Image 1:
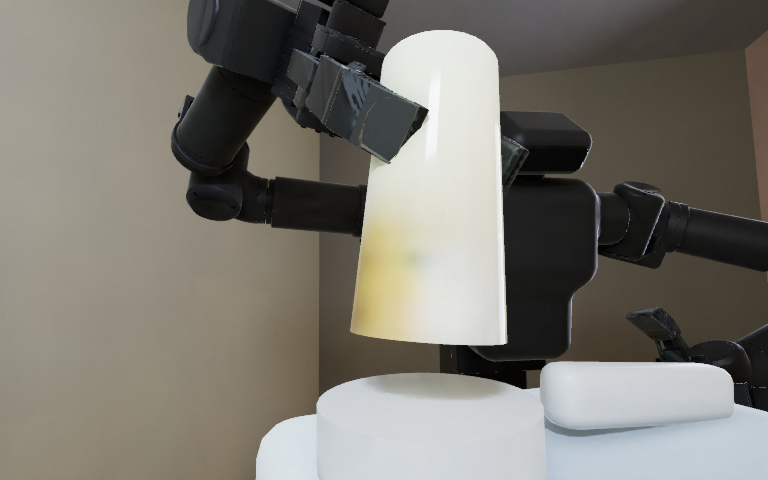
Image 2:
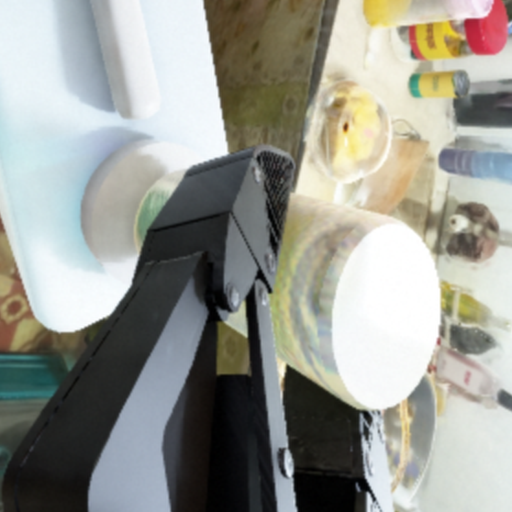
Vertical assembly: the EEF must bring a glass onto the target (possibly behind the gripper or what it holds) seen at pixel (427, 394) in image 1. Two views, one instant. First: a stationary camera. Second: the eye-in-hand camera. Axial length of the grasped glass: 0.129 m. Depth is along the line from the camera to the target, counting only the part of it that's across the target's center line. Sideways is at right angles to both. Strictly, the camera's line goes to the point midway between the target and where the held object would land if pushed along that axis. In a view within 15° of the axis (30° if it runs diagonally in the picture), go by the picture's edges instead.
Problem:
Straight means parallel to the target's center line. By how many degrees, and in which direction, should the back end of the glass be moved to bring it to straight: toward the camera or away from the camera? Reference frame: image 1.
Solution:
4°, toward the camera

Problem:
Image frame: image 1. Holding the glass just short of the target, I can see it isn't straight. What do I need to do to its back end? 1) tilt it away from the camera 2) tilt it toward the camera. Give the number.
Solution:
2

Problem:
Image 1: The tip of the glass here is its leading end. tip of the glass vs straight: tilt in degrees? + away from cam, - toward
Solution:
-4°

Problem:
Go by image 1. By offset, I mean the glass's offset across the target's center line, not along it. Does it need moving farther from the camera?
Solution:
Yes.

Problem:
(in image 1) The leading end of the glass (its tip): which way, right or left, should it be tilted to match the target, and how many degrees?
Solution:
Right, 4°
